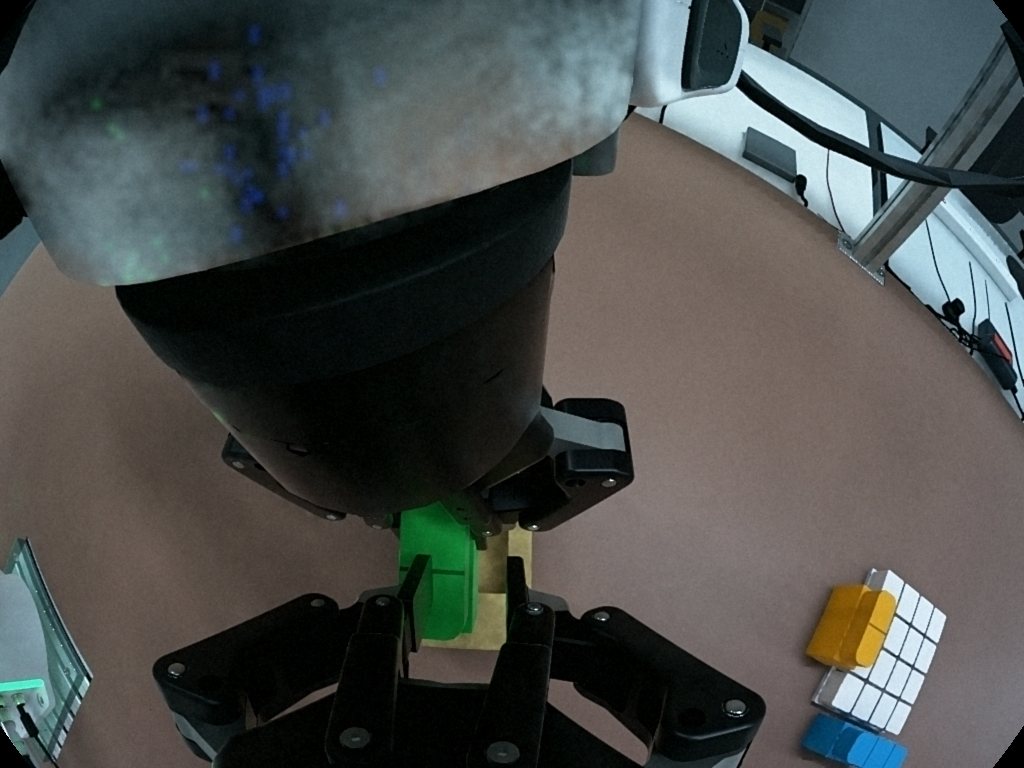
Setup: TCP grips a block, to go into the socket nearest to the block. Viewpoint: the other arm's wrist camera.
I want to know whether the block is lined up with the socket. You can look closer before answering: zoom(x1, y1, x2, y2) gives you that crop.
zoom(310, 410, 580, 680)
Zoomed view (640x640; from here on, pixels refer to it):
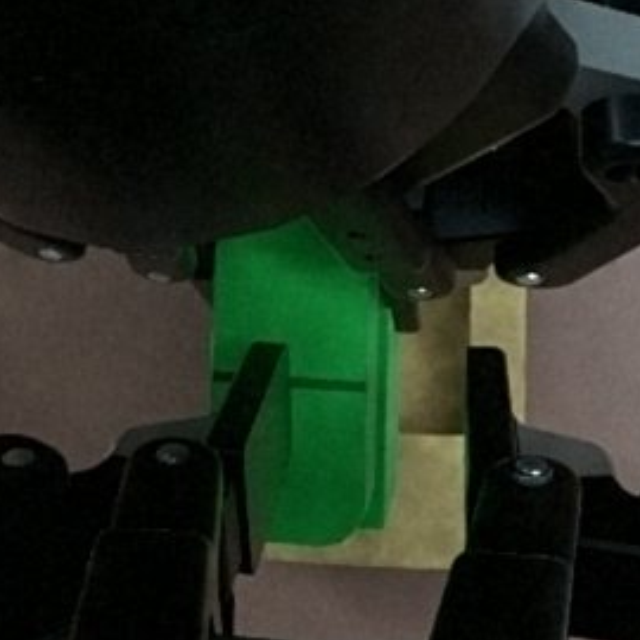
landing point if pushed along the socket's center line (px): [343, 350]
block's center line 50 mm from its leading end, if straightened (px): [294, 351]
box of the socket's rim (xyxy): [339, 185, 472, 435]
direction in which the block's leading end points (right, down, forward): [-0.02, 0.30, 0.95]

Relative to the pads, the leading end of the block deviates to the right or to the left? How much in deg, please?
left, 0.5°
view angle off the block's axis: 9.3°

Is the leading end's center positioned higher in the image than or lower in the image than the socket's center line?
lower

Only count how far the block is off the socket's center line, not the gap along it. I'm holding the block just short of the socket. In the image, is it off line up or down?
down

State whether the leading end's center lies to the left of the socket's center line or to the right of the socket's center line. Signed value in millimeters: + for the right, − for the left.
-15.8

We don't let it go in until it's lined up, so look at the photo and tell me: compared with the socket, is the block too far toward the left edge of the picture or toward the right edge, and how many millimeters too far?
Toward the left edge, 15.8 mm

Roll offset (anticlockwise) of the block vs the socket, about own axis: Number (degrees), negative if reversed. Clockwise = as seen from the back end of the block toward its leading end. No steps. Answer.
-0.4
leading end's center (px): [329, 350]
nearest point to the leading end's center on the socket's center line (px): [400, 306]
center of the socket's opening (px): [406, 310]
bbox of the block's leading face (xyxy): [257, 209, 403, 488]
